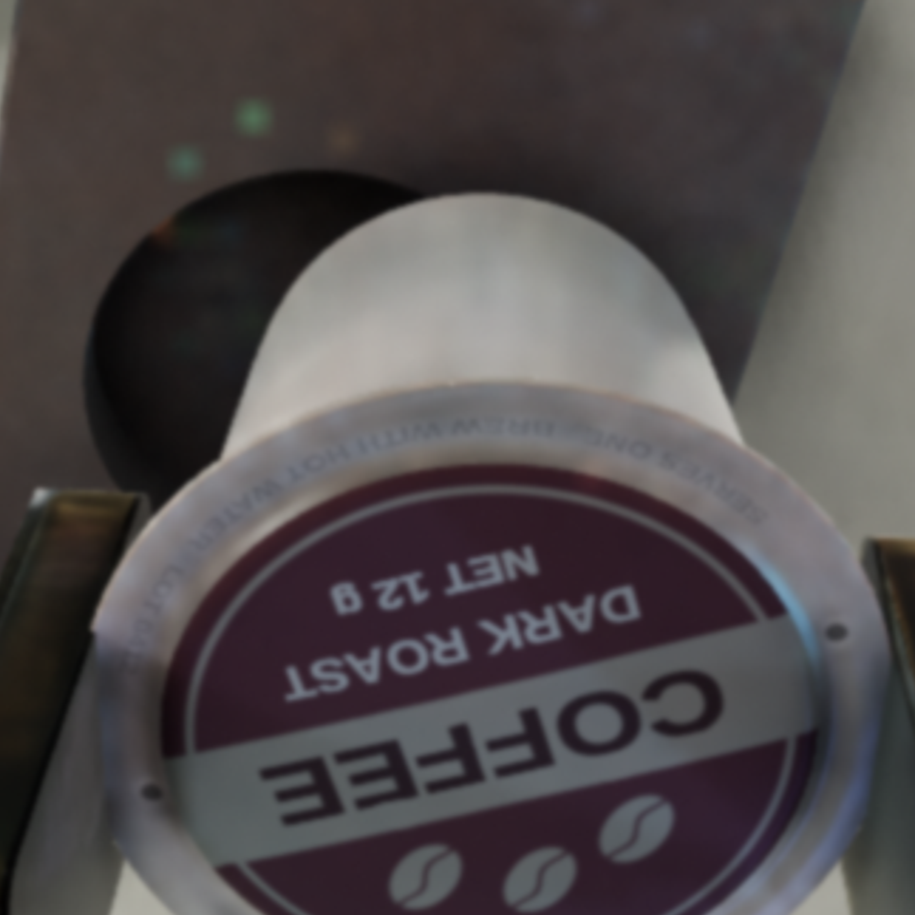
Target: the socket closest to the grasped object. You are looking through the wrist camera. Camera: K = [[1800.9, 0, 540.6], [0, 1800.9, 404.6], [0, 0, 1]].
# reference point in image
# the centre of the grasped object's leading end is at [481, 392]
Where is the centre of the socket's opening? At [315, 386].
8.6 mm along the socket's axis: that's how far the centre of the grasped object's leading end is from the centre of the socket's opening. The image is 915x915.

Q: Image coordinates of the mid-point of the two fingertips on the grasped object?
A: [494, 602]
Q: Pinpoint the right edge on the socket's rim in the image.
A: [537, 345]
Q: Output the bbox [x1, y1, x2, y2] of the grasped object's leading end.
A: [259, 187, 700, 575]
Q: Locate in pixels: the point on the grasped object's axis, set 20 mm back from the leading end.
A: [485, 520]
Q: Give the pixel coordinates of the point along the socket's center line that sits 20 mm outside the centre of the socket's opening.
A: [325, 493]
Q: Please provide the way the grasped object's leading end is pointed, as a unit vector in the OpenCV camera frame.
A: [-0.04, -0.48, 0.87]
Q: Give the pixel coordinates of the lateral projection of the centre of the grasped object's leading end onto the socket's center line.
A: [319, 429]
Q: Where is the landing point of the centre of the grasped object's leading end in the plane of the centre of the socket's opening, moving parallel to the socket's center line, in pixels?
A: [470, 352]
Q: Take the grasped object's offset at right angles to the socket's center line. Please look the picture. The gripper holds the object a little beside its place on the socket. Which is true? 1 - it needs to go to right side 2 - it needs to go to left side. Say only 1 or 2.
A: 2
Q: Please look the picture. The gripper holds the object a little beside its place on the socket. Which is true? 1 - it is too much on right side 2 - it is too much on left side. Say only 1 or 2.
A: 1
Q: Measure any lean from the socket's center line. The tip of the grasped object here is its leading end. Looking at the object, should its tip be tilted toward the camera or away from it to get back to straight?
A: away
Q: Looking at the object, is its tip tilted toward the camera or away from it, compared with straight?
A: toward
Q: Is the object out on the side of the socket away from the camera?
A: No
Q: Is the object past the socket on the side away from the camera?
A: No
